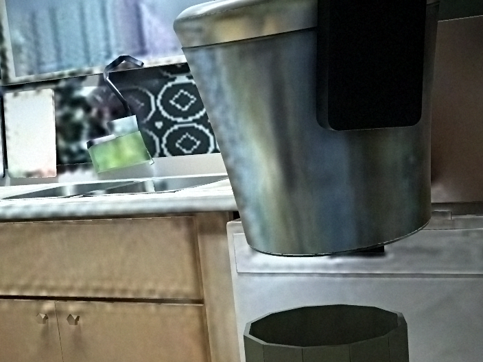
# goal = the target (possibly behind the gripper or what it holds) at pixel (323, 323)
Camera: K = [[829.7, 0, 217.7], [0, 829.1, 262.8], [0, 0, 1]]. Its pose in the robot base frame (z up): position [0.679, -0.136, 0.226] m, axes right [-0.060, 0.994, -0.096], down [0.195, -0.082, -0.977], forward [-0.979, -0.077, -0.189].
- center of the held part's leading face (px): (337, 227)
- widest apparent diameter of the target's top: 163 px
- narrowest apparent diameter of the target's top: 44 px
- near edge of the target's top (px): (324, 348)
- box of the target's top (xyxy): [243, 303, 406, 348]
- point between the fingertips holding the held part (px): (305, 139)
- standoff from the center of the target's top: 24 mm
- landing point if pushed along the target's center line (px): (343, 316)

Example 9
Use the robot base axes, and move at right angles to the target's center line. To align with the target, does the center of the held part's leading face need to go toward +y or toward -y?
-y

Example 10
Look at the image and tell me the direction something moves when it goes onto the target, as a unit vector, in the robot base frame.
[0.00, 0.00, -1.00]

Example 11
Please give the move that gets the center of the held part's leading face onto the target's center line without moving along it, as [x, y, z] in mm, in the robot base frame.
[5.2, -5.6, 0.0]

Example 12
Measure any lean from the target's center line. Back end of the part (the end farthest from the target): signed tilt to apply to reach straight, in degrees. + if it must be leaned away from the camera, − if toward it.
6°

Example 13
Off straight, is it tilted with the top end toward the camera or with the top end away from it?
Top toward

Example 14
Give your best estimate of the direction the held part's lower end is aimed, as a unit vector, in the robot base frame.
[-0.10, 0.08, -0.99]

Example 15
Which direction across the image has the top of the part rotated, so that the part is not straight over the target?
Left

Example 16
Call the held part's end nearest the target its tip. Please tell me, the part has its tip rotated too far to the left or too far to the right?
Too far to the right.

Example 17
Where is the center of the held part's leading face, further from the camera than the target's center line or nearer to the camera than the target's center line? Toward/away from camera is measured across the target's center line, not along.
further
